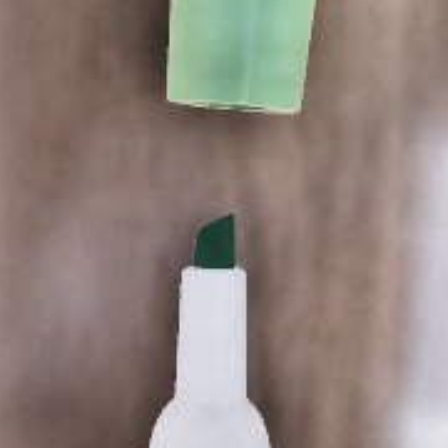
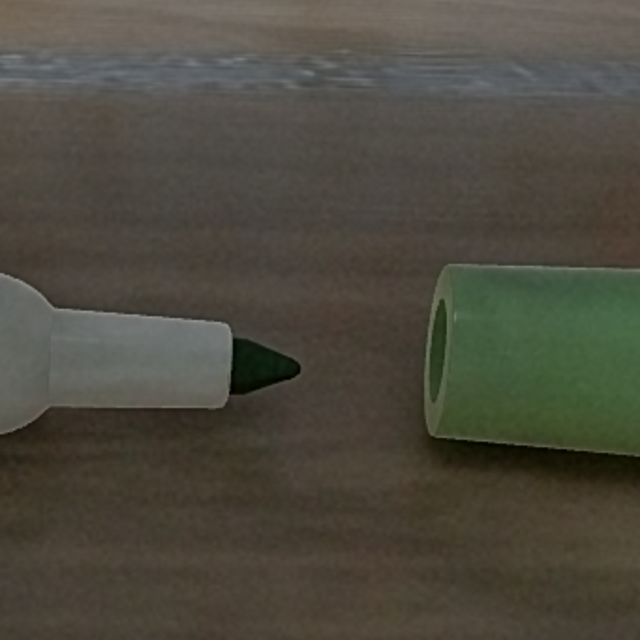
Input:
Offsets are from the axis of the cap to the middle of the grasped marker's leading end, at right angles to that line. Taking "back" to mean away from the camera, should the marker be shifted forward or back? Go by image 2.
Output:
forward
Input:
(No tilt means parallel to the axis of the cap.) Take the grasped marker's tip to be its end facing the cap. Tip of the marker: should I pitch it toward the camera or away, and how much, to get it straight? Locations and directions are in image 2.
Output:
Toward, 4.0°
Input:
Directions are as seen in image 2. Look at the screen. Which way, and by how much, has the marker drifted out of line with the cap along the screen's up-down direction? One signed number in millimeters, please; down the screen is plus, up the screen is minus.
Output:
+2.4 mm
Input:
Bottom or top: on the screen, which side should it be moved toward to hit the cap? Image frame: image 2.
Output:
top
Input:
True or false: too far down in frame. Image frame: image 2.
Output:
True
